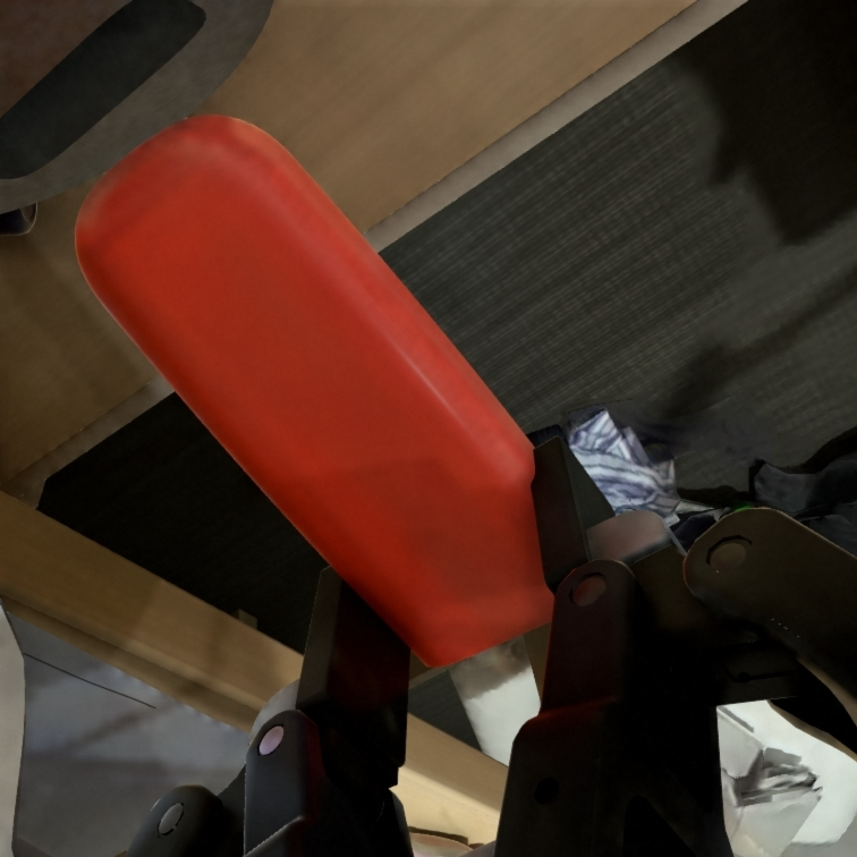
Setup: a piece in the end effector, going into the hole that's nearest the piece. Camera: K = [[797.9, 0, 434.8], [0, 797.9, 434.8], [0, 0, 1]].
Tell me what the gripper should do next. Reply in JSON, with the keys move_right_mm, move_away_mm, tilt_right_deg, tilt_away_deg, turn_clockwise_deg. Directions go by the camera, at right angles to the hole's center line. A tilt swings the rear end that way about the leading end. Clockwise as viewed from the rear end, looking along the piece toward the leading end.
{"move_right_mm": -0.9, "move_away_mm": -6.0, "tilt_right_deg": -7, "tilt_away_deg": -16, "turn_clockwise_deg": 2}
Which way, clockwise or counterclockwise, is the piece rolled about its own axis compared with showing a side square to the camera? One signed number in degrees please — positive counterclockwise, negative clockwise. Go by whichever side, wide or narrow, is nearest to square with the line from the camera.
25
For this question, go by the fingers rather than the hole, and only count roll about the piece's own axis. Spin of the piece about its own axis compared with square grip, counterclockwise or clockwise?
counterclockwise
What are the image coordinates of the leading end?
(130, 153)
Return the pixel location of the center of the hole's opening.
(81, 94)
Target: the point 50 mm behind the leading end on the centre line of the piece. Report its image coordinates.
(342, 402)
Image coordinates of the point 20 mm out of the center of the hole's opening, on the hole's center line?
(169, 221)
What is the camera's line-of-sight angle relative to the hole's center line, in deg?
68 degrees
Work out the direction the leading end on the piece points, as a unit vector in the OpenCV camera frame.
[-0.57, -0.70, -0.43]
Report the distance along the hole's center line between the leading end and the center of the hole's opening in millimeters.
7.7 mm
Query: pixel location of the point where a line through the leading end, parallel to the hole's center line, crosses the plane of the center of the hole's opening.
(97, 106)
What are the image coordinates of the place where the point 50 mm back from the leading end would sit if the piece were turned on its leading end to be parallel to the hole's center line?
(325, 437)
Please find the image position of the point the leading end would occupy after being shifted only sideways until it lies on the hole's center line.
(116, 143)
